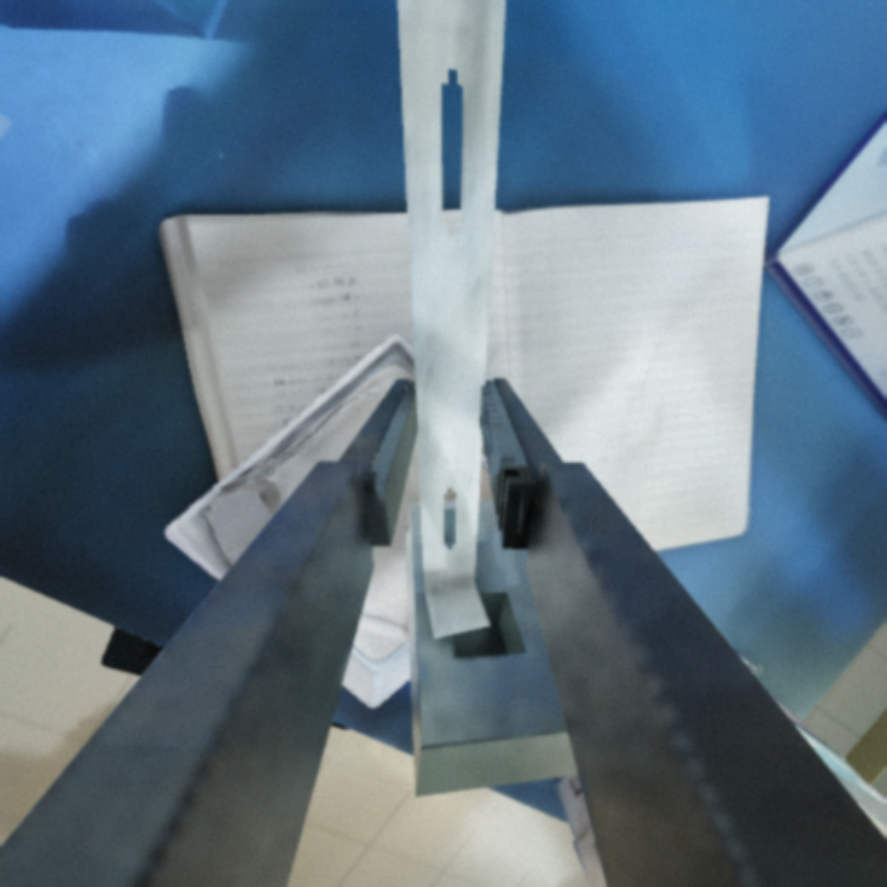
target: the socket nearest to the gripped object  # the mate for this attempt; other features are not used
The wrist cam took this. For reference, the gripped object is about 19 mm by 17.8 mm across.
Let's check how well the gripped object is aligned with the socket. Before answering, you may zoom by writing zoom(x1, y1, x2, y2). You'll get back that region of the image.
zoom(330, 440, 620, 730)
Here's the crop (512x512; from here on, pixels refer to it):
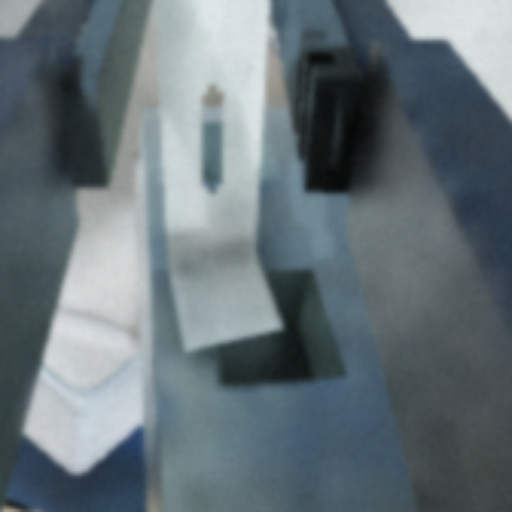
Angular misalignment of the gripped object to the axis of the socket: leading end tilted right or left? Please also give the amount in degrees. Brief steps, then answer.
Leading end at (222, 297)
50 mm back along its center line: (226, 90)
If it were straight, that would be at (253, 91)
The difference has a component of 26.8 px left
At about 6.24 px/mm, that's 26.8 / 6.24 = 4.3 mm
Its back end leans asin(4.3 / 50) = 5° that way, so its leading end points right
So: 5° right
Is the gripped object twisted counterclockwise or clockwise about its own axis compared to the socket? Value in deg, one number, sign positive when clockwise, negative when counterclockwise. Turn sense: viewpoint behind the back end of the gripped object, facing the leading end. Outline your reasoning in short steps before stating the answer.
Across its leading end, its midline runs from (175, 307) to (267, 288)
Matched to the socket, that would run from (175, 303) to (269, 292)
So it's rolled about 6° counterclockwise
So: -6
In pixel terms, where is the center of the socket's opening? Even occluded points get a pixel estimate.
(270, 322)
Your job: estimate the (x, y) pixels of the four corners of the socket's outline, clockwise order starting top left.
(202, 274), (311, 269), (348, 377), (218, 387)
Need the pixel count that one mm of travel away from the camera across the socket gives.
4.6
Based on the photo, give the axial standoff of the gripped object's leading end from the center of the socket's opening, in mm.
2.6
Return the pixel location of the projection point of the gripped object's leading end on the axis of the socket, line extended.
(271, 313)
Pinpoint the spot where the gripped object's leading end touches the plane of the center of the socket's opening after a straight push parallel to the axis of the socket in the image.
(221, 306)
